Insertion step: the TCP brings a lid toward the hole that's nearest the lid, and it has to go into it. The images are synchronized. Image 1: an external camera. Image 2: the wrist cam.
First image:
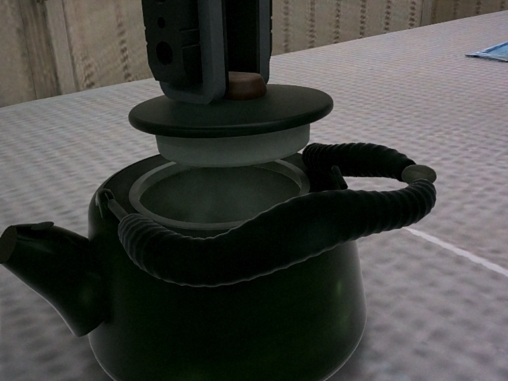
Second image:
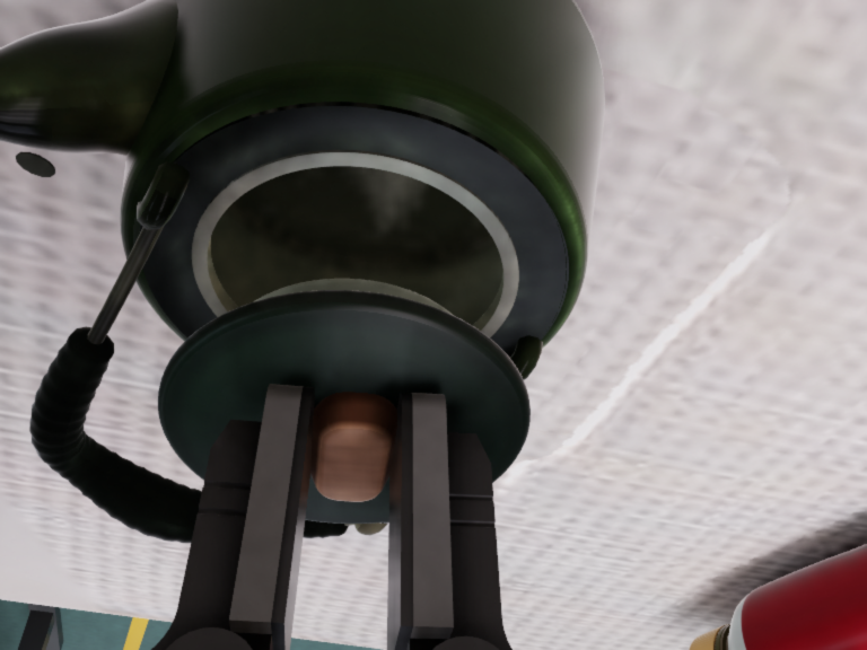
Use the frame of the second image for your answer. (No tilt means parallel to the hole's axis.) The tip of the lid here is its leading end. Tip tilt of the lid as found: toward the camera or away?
As found, the tip is tilted 3° away from the camera.

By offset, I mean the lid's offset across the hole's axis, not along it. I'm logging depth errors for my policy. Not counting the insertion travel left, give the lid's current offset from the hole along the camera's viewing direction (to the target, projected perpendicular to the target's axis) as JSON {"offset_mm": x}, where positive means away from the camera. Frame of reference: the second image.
{"offset_mm": 6.6}

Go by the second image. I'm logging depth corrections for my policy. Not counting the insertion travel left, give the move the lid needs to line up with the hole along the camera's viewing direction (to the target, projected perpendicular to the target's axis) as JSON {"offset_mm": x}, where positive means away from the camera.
{"offset_mm": -6.6}

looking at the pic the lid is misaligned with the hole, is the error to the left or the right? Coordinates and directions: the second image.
to the right

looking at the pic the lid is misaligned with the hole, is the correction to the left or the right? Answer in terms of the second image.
to the left

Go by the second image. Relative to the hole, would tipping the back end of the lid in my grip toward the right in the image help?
No
